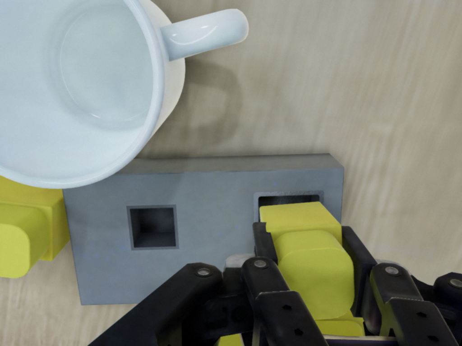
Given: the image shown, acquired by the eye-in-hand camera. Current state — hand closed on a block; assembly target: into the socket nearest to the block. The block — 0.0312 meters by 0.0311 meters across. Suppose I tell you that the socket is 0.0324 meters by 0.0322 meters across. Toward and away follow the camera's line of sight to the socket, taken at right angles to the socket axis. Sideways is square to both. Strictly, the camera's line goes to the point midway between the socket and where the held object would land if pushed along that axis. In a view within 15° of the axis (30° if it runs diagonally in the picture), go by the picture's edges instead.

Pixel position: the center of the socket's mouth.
(288,223)
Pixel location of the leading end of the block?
(291,233)
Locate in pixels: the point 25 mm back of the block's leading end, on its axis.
(300,251)
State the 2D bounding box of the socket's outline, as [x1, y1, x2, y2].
[258, 194, 319, 251]
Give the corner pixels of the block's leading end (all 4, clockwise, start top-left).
(259,206), (320,201), (323,259), (263,264)
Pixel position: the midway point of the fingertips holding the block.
(300,242)
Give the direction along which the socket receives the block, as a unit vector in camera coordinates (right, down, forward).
[-0.02, -0.29, 0.96]
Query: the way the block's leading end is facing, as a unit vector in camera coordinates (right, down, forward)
[0.00, -0.17, 0.99]
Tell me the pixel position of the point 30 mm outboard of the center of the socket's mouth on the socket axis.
(298,250)
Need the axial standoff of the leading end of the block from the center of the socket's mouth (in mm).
10
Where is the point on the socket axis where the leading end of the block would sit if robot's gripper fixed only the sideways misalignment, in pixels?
(291,232)
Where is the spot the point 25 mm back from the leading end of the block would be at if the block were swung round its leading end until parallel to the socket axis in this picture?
(300,257)
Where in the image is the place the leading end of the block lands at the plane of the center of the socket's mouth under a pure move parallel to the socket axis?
(288,224)
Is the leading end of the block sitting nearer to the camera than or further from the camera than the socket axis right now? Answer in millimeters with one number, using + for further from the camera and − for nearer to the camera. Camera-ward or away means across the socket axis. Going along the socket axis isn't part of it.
1
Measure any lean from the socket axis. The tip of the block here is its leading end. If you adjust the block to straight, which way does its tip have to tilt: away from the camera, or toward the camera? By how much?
Toward the camera, 7 degrees
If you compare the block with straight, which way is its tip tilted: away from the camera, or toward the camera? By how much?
Away from the camera, 7 degrees
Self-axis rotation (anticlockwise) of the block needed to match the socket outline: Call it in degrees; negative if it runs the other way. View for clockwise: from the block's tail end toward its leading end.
-3
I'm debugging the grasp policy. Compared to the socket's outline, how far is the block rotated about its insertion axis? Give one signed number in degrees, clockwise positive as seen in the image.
-3°
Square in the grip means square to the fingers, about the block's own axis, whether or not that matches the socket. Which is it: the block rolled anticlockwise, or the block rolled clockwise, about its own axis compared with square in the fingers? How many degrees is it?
7 deg anticlockwise
